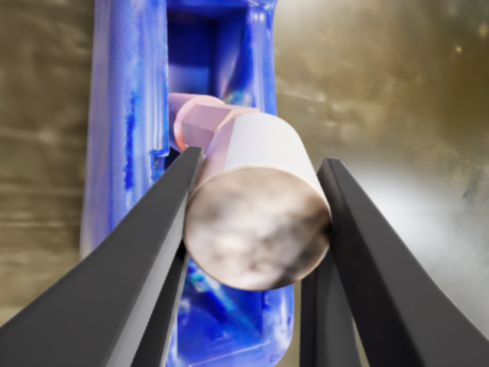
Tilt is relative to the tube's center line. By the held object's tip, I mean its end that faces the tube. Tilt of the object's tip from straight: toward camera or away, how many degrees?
Away, 24°
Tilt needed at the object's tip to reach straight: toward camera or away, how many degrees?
Toward, 24°
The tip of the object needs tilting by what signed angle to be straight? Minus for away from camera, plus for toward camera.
+24°
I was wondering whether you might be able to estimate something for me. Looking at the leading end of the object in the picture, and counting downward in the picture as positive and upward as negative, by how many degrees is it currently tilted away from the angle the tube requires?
-18°
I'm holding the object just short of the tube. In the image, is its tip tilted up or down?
Up
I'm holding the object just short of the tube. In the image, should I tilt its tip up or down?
Down
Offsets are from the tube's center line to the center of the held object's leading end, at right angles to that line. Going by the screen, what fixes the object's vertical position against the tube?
Bring it higher
